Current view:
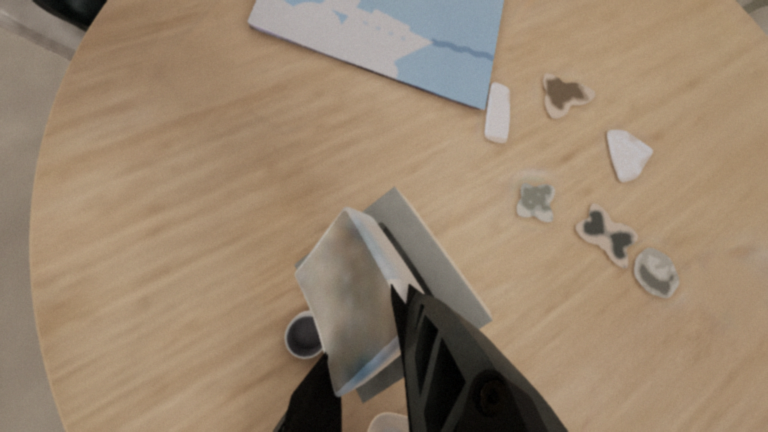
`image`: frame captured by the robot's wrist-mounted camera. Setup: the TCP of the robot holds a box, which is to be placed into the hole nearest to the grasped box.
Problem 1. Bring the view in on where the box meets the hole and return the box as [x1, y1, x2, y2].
[230, 142, 520, 432]
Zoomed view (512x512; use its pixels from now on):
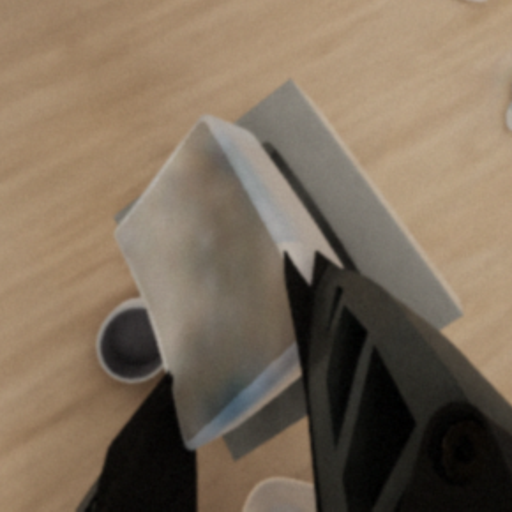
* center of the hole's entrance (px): (258, 262)
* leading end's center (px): (245, 267)
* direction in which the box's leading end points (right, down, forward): [0.57, 0.21, 0.80]
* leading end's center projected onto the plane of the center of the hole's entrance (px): (273, 262)
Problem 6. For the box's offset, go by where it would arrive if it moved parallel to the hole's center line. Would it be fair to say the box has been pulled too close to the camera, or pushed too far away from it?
pulled
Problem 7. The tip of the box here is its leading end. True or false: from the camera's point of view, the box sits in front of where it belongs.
True
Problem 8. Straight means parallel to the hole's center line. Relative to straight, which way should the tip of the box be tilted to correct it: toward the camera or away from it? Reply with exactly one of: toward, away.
away
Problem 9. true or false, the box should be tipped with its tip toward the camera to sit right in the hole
false
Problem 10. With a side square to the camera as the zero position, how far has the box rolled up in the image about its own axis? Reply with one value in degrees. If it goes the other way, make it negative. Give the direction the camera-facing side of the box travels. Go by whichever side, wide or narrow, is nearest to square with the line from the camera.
34
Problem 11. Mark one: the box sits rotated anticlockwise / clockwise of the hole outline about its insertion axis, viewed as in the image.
anticlockwise
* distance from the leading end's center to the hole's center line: 5.0 mm
